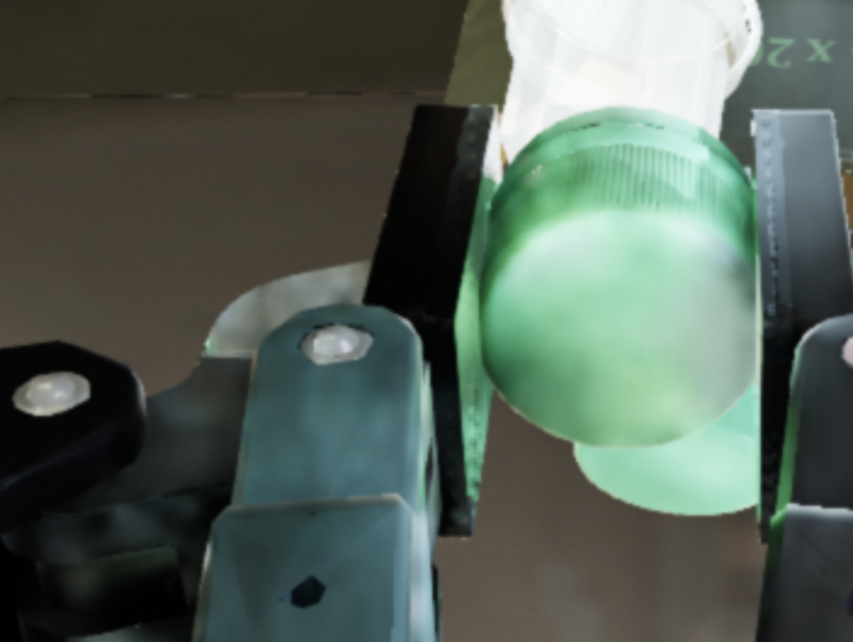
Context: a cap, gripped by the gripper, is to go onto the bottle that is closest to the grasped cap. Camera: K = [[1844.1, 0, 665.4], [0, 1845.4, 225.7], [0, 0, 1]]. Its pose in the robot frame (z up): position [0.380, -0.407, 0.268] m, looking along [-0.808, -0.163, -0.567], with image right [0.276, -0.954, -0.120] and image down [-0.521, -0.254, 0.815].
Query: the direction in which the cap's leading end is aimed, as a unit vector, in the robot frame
[-0.42, -0.02, -0.91]
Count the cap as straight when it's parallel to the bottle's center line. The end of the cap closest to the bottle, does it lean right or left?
It leans left.
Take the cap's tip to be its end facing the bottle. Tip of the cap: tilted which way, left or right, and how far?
3° to the left
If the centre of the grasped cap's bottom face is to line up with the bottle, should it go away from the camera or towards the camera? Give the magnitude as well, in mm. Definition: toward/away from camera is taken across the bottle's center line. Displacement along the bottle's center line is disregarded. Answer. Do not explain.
0.2 mm towards
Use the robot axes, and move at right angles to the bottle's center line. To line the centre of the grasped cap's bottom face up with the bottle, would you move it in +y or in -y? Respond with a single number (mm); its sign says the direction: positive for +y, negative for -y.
2.8
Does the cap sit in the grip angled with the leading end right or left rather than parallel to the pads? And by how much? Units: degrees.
0°
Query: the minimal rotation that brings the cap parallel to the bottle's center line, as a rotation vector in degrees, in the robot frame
[1, -25, 0]
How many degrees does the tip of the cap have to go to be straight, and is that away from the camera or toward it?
25°, toward the camera
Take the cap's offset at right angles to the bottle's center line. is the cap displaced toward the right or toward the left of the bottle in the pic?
toward the right
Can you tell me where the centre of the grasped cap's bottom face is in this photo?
(626, 223)
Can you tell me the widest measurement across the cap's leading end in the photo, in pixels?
266
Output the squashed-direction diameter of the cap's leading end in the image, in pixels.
227
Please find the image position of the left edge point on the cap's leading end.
(494, 204)
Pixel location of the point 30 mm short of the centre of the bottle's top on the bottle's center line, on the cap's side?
(558, 438)
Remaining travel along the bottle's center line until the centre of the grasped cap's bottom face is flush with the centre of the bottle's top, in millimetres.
6.6 mm
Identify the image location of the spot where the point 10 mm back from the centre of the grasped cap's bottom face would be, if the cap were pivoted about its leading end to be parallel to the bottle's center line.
(612, 313)
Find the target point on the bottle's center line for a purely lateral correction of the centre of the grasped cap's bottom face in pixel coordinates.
(596, 217)
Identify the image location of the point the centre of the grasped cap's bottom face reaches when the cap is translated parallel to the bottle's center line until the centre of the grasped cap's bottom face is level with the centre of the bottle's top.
(635, 166)
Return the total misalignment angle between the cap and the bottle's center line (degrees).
25
